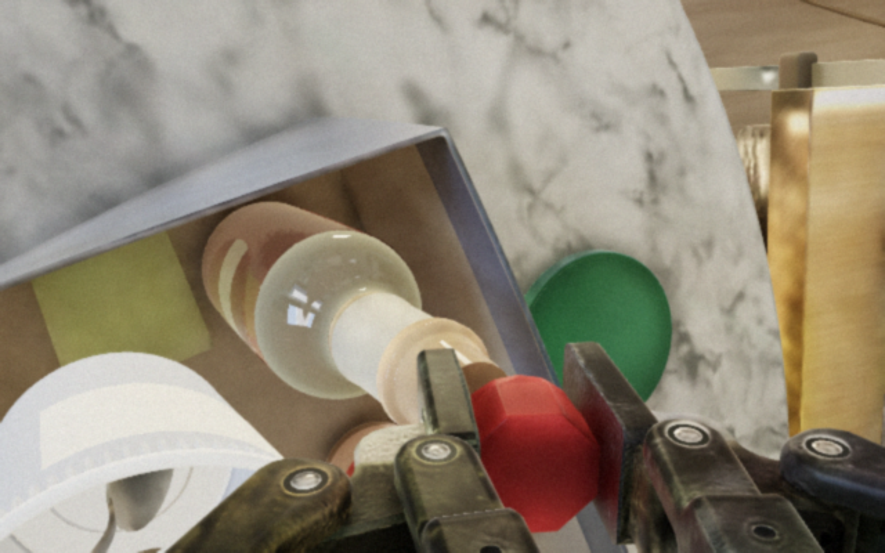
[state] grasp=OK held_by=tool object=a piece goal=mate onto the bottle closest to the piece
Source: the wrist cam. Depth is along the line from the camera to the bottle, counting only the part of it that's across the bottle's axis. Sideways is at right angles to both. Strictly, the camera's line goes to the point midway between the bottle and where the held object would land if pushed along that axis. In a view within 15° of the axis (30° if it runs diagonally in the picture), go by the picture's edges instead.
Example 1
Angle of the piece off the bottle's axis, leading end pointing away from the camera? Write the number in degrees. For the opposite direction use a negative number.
10
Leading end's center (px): (516, 433)
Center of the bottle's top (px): (476, 404)
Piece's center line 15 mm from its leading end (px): (533, 476)
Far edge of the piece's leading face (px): (562, 467)
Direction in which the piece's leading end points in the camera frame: [-0.11, -0.32, 0.94]
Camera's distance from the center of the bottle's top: 17.6 cm
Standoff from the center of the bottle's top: 16.2 mm
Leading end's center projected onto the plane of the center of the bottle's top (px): (476, 406)
